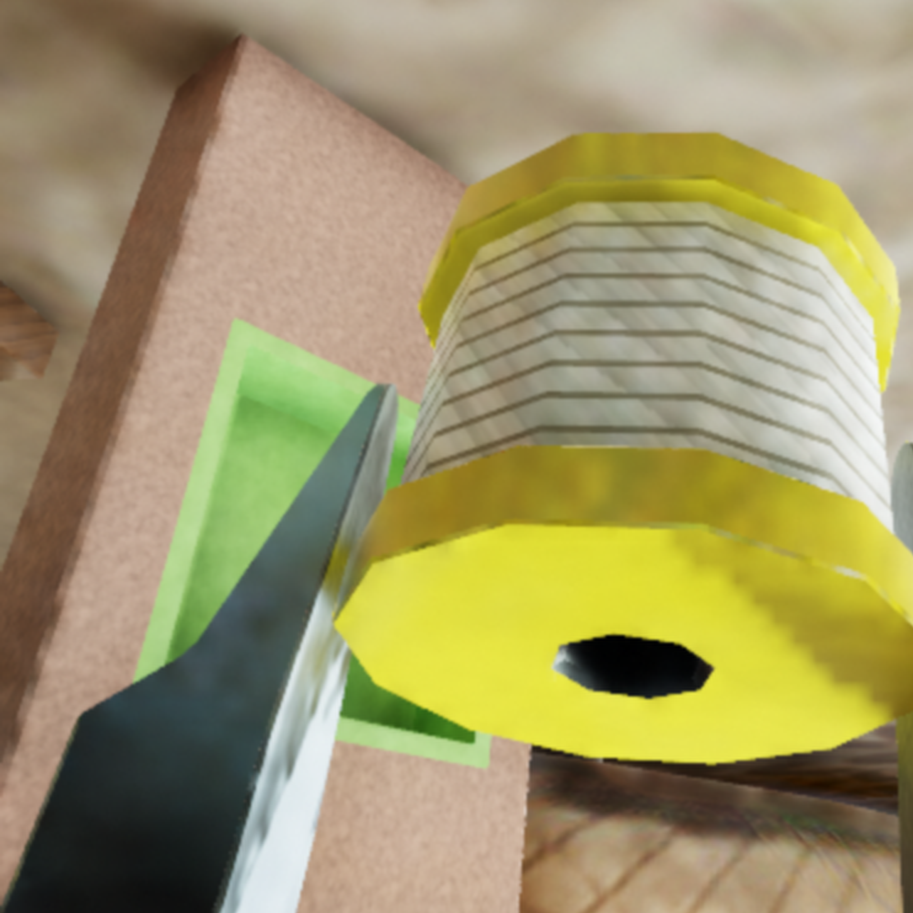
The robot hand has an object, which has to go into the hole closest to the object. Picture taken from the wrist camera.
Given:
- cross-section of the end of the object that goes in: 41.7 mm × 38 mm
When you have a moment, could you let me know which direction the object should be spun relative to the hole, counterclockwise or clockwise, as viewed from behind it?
Counterclockwise

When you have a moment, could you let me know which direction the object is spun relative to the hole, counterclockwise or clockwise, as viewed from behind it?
Clockwise

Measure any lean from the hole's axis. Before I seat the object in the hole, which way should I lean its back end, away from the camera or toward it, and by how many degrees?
Toward the camera, by 5.6 degrees.

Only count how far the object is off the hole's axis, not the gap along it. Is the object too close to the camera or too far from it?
Too close
